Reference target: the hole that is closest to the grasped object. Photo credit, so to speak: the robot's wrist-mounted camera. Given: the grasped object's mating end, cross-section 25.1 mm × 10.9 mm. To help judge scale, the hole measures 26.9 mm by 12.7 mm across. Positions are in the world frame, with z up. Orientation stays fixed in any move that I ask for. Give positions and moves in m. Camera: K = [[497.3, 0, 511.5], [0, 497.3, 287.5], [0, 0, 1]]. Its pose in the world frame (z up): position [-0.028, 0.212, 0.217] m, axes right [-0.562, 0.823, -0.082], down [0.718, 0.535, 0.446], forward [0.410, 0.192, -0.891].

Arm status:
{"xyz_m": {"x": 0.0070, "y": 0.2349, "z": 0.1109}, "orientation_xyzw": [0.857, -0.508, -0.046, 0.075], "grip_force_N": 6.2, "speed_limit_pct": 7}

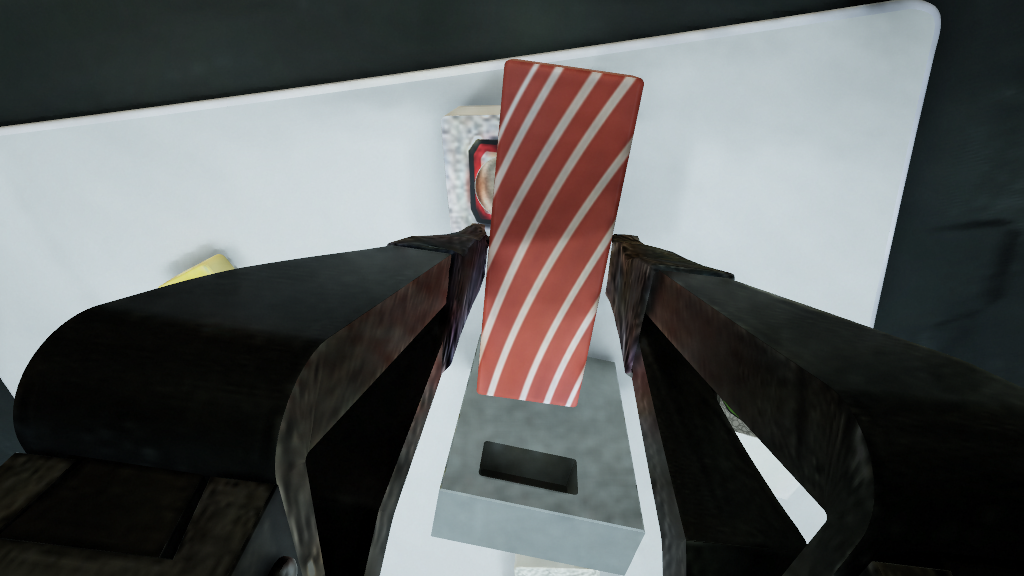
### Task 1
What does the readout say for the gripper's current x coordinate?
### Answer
0.0070 m

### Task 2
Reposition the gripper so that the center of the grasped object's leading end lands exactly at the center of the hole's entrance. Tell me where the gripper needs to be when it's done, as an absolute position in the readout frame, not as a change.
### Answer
{"x": 0.0271, "y": 0.2499, "z": 0.1127}
